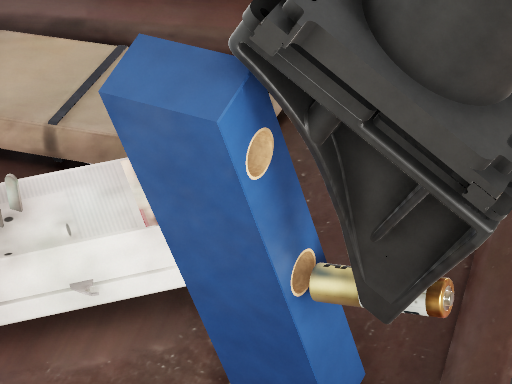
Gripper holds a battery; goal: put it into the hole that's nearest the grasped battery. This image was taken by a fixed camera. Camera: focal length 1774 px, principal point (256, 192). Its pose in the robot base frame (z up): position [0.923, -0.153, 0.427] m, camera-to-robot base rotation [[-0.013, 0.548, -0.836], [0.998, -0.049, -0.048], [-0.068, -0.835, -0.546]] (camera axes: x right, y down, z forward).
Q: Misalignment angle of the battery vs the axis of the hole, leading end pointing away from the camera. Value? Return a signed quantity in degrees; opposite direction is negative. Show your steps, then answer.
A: Leading end at (316, 281)
50 mm back along its center line: (451, 298)
If it were straight, that would be at (445, 320)
The difference has a component of 1.0 px away from the camera
At about 1.06 px/mm, that's 1.0 / 1.06 = 0.9 mm
Its back end leans asin(0.9 / 50) = 1° that way, so its leading end points toward the camera
=> -1
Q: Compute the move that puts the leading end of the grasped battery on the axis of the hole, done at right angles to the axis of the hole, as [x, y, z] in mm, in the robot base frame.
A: [-0.6, 0.4, 1.7]
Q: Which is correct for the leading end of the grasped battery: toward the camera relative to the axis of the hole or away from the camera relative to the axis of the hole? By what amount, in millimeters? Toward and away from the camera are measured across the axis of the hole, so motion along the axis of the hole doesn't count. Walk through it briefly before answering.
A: Leading end at (316, 281), hole at (303, 272)
Gap along the axis ≈ 5.8 mm
Pushed straight in, it lands at (302, 277)
Its miss has a component of 0.7 px away from the camera
Scale that way ≈ 1.23 px/mm
Offset = 0.7 / 1.23 = 0.6 mm
=> Away, 0.6 mm
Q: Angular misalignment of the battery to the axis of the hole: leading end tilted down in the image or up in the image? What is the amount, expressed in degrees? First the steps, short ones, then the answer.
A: Leading end at (316, 281)
50 mm back along its center line: (451, 298)
If it were straight, that would be at (445, 320)
The difference has a component of 22.2 px up in the image
At about 2.96 px/mm, that's 22.2 / 2.96 = 7.5 mm
Its back end leans asin(7.5 / 50) = 9° that way, so its leading end points down in the image
=> Down, 9°
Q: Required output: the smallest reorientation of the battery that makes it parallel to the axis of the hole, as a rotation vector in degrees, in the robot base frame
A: [-5, 3, -6]
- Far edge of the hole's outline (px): (312, 275)
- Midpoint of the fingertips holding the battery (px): (381, 300)
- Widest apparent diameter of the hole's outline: 44 px
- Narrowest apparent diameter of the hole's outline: 19 px
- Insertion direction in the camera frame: [-0.85, -0.24, 0.47]
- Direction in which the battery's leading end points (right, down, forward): [-0.89, -0.09, 0.44]
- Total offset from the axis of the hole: 1.9 mm
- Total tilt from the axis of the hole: 9°
